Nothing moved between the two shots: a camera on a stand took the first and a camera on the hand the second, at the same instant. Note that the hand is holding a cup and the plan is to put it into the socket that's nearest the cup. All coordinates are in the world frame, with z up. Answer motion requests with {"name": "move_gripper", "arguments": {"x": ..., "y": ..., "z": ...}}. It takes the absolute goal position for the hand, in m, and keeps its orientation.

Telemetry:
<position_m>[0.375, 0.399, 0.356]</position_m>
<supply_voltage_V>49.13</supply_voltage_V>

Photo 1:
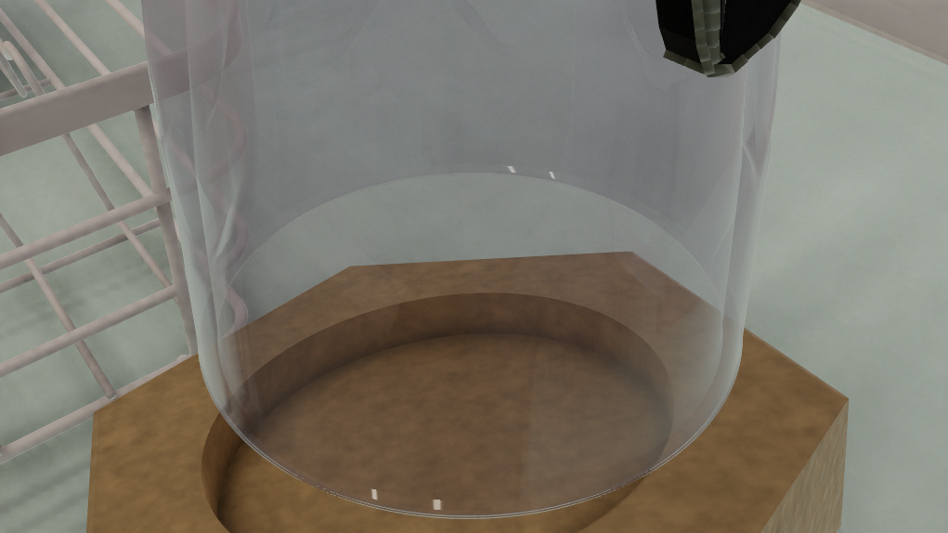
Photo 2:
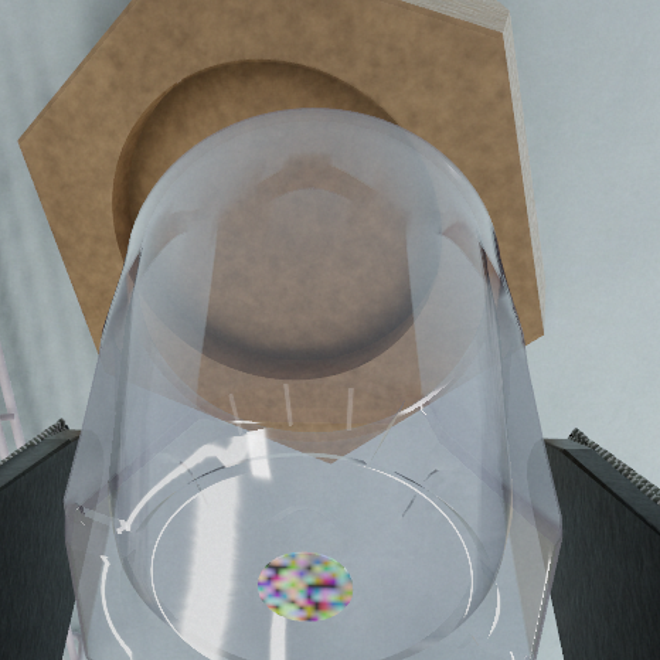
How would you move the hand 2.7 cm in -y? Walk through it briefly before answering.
Now at [0.375, 0.399, 0.356]
Move by [0.000, -0.027, 0.000]
x: 0.375 + 0.000 = 0.375
y: 0.399 - 0.027 = 0.372
z: 0.356 + 0.000 = 0.356
=> {"name": "move_gripper", "arguments": {"x": 0.375, "y": 0.372, "z": 0.356}}
